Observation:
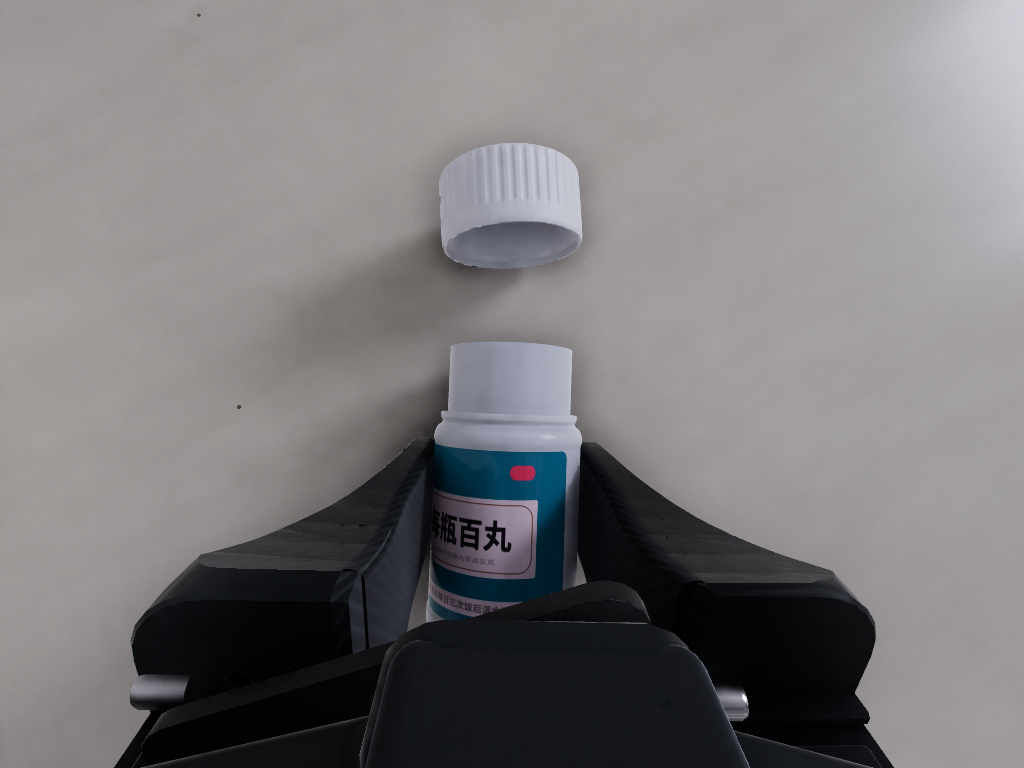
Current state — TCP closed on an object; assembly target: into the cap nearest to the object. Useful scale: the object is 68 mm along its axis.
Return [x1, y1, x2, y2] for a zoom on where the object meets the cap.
[210, 160, 800, 750]
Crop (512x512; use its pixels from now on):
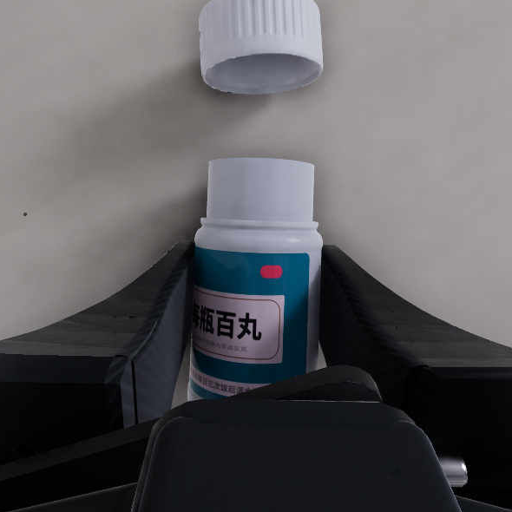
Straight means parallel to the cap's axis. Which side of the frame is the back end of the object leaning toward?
Left
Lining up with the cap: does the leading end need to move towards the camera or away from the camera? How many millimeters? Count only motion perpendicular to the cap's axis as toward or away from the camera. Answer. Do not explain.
0 mm
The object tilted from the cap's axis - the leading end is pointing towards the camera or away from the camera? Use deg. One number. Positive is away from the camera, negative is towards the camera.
0
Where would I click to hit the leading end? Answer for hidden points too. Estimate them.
(261, 164)
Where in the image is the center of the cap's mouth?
(262, 76)
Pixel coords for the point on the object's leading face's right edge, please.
(313, 166)
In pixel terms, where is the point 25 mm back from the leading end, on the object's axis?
(258, 251)
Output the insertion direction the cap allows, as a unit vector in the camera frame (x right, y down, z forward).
[-0.06, -1.00, 0.05]
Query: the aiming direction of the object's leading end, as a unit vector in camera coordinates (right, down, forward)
[0.04, -1.00, 0.04]
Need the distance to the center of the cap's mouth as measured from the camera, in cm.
12.3 cm
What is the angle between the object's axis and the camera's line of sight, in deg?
83
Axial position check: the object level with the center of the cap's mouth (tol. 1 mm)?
no
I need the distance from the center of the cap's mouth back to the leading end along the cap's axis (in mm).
26
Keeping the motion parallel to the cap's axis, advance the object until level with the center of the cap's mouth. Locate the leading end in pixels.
(256, 77)
